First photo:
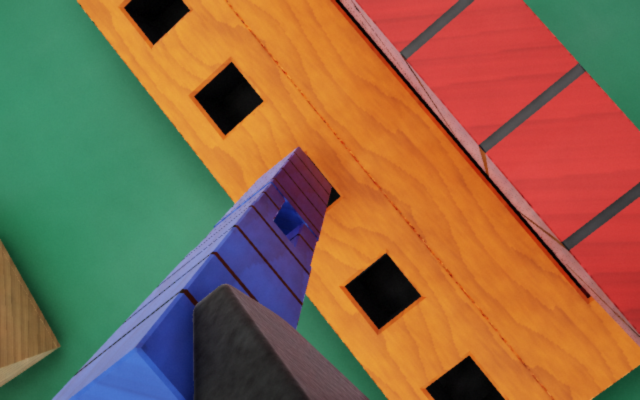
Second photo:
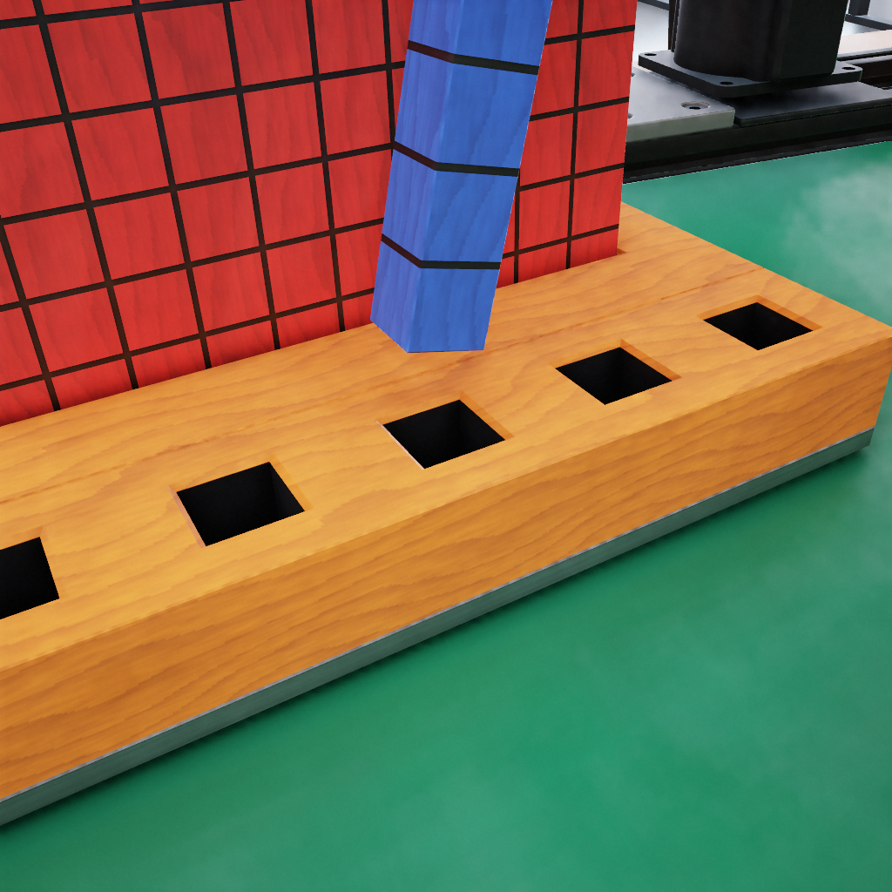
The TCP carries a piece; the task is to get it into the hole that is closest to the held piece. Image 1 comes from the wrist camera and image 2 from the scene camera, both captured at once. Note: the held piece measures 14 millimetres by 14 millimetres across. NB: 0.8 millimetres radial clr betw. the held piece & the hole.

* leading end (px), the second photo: (426, 335)
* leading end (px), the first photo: (295, 182)
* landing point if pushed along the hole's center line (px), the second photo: (430, 419)
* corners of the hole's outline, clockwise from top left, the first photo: (264, 188), (306, 152), (342, 196), (299, 232)

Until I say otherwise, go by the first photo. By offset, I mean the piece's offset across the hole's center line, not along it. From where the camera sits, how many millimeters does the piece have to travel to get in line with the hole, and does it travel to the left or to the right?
2.2 mm, to the left
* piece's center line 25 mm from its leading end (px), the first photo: (285, 199)
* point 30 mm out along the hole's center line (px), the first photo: (272, 193)

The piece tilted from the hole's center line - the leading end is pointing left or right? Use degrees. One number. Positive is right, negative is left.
-10

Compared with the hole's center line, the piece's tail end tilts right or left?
right
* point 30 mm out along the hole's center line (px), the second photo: (437, 261)
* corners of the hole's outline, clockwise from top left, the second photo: (377, 419), (460, 392), (510, 436), (423, 467)
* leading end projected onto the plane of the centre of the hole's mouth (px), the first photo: (310, 183)
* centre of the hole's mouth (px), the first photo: (302, 192)
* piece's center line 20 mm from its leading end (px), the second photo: (446, 212)

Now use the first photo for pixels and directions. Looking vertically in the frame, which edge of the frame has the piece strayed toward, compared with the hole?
The top edge

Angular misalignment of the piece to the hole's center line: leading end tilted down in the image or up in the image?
up
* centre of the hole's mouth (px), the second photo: (443, 427)
